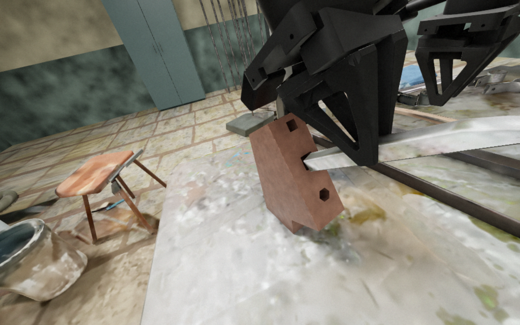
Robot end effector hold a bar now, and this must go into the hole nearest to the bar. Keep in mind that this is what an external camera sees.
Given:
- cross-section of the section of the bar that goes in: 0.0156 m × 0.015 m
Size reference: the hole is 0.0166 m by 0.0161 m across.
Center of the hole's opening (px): (308, 160)
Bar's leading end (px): (310, 162)
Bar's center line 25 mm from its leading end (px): (327, 159)
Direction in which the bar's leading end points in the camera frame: [-0.43, 0.12, 0.90]
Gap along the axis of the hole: 3.5 mm
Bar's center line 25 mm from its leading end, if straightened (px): (326, 160)
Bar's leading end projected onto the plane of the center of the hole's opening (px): (308, 162)
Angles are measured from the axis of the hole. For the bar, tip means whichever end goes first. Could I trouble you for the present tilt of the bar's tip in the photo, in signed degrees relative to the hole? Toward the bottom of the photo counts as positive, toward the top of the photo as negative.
+3.4°
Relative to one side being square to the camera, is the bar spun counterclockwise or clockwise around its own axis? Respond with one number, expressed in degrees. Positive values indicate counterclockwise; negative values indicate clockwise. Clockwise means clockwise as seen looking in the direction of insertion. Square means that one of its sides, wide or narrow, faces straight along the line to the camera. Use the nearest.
30.3
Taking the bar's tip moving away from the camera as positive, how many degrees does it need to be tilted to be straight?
3.5°
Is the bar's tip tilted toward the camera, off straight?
Yes.
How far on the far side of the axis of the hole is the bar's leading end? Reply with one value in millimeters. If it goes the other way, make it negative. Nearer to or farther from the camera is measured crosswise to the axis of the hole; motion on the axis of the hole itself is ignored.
-0.6
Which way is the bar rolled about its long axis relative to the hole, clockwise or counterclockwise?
Counterclockwise
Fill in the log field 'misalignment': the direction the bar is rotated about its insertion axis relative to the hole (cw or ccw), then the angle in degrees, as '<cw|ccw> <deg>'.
ccw 10.9
